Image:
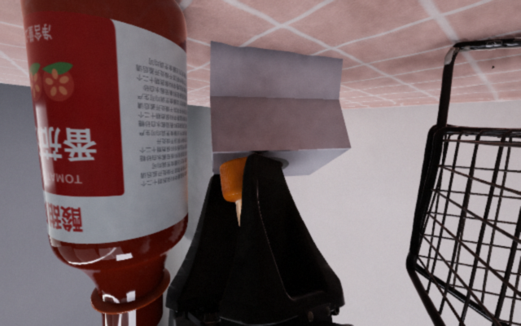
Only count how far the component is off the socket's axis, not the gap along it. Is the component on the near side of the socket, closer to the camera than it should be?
Yes
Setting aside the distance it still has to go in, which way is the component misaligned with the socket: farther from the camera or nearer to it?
Nearer
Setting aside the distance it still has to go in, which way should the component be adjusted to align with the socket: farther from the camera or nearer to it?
Farther
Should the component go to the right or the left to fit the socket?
It should go to the right.
